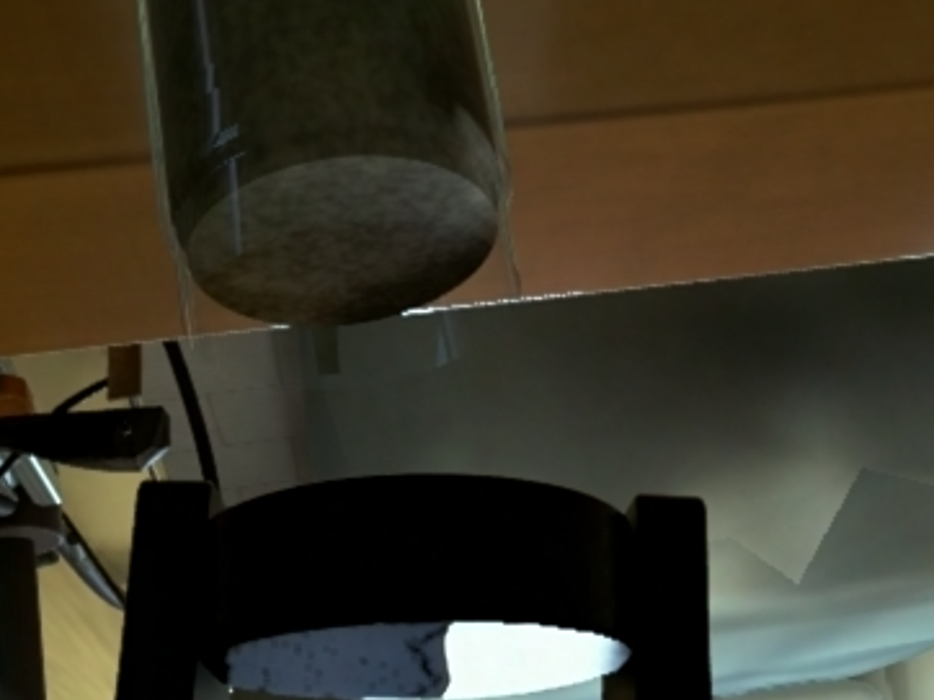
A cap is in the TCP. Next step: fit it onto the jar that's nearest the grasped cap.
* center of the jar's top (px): [344, 251]
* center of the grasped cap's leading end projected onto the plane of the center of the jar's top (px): [364, 217]
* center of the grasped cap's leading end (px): [414, 543]
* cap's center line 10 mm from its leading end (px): [417, 638]
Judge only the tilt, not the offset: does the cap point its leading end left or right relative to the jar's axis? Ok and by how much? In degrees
right, 7 degrees
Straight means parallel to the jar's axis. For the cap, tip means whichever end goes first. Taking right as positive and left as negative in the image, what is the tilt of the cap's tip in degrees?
7°
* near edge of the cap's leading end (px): [406, 471]
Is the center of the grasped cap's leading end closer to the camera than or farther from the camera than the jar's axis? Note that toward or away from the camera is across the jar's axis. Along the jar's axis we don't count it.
closer
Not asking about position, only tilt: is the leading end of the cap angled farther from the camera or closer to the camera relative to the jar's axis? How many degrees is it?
0 degrees
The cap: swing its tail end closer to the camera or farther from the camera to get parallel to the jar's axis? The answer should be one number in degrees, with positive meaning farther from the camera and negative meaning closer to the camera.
0
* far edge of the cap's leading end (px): [420, 594]
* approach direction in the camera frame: [-0.15, -0.95, 0.27]
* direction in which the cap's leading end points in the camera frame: [-0.03, -0.96, 0.26]
